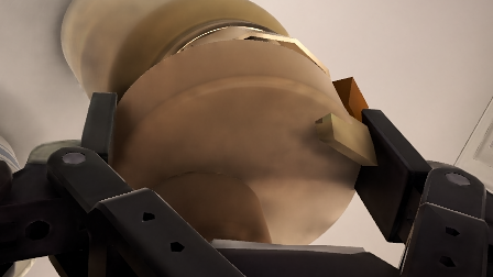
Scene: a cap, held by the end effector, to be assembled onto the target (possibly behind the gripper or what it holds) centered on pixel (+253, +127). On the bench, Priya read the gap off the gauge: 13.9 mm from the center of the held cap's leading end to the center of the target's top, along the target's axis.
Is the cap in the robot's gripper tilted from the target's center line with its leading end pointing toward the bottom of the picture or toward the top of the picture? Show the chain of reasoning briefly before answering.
Leading end at x=224, y=143
30 mm back along its center line: x=244, y=210
If it were straight, that would be at x=266, y=178
The difference has a component of 32.8 px toward the bottom of the picture
At about 3.41 px/mm, that's 32.8 / 3.41 = 9.6 mm
Its back end leans asin(9.6 / 30) = 19° that way, so its leading end points toward the top of the picture
Answer: up

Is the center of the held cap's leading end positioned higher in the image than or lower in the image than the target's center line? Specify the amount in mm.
lower, 0.1 mm

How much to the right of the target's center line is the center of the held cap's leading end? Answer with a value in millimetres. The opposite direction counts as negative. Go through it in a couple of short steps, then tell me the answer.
Leading end at x=224, y=143, target at x=253, y=127
Gap along the axis ≈ 13.9 mm
Pushed straight on, it lands at x=209, y=131
Its miss has a component of 44.5 px to the left
Scale that way ≈ 2.7 px/mm
Offset = 44.5 / 2.7 = 16.5 mm
Answer: -16.5

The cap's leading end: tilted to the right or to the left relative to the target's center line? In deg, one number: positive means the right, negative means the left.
+10

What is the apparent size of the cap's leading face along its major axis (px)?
239 px

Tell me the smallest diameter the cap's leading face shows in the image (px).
186 px
